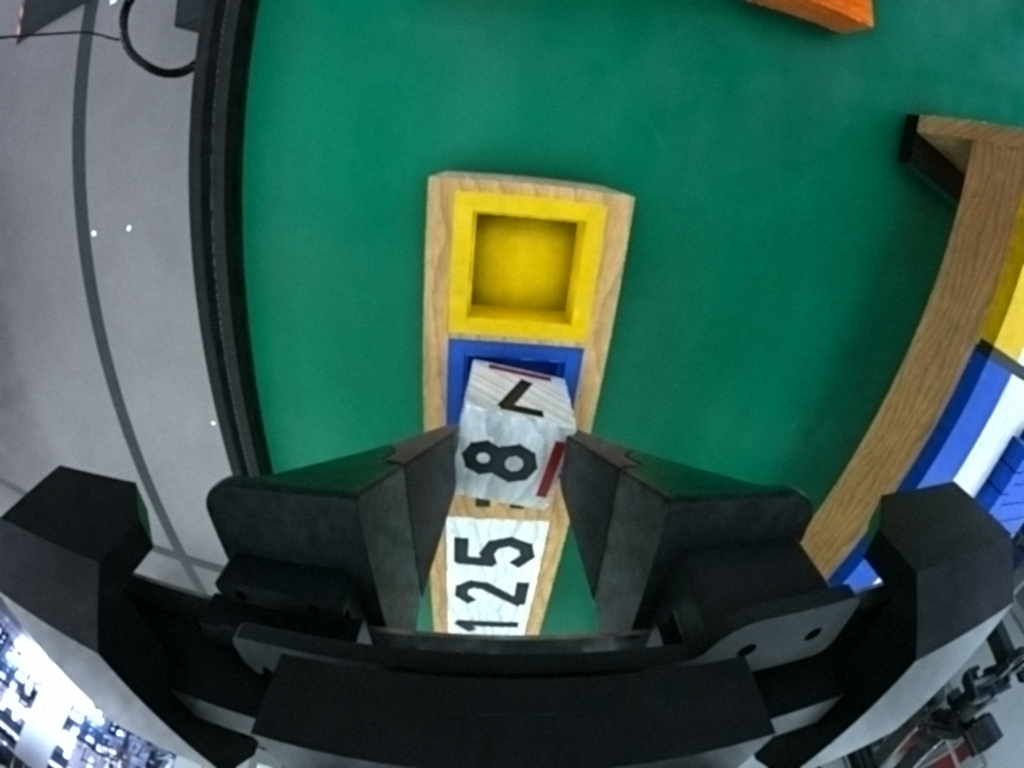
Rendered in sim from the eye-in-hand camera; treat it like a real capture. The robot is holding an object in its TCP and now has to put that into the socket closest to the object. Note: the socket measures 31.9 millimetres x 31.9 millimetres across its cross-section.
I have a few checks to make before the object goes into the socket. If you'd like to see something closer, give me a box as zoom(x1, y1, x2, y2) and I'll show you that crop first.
zoom(400, 320, 610, 530)
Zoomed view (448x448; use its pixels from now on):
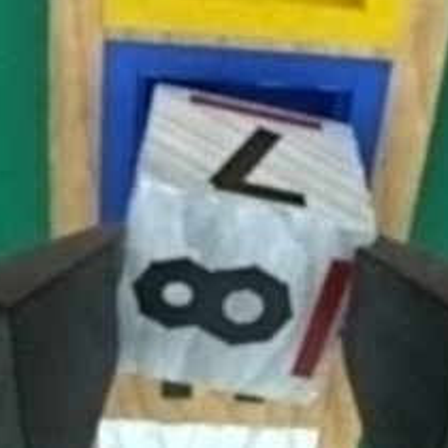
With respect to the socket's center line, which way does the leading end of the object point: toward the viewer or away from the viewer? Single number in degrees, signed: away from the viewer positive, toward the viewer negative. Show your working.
If it were straight, the object would be seen about 32° from end-on
It's seen about 30° from end-on
Its back end leans 32 - 30 = 2° toward the viewer, so its leading end points away from the viewer
=> +2
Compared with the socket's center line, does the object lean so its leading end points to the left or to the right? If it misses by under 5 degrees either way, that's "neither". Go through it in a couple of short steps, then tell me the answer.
Leading end at [232, 189]
30 mm back along its center line: [232, 304]
If it were straight, that would be at [237, 312]
The difference has a component of 4.8 px to the left
At about 7.76 px/mm, that's 4.8 / 7.76 = 0.6 mm
Its back end leans asin(0.6 / 30) = 1° that way, so its leading end points to the right
=> neither
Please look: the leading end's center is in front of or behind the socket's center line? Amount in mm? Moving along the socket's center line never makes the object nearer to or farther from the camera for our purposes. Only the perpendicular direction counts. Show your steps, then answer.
Leading end at [232, 189], socket at [236, 174]
Gap along the axis ≈ 4.8 mm
Pushed straight in, it lands at [231, 173]
Its miss has a component of 1.2 px toward the viewer
Scale that way ≈ 5.34 px/mm
Offset = 1.2 / 5.34 = 0.2 mm
=> In front, 0.2 mm
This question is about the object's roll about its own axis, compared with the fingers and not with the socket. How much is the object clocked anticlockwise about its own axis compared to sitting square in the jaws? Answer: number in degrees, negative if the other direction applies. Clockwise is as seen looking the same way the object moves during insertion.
-12
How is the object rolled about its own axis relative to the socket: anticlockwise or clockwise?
Clockwise
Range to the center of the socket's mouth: 15.3 cm
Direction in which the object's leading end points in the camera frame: [-0.01, -0.45, 0.89]
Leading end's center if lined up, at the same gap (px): [237, 190]
